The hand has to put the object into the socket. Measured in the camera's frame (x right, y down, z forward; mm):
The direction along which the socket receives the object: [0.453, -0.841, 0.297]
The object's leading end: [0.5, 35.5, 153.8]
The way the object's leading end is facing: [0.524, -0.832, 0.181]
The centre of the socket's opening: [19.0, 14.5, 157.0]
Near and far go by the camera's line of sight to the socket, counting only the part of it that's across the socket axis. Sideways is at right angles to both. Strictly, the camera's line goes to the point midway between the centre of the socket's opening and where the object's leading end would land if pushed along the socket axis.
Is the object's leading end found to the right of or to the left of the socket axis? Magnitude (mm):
Left, 6.9 mm
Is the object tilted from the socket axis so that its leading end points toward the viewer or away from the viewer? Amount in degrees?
Toward, 6°
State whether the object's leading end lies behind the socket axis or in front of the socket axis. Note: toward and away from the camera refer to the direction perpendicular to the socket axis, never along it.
Behind
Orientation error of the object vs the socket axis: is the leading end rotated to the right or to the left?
Right
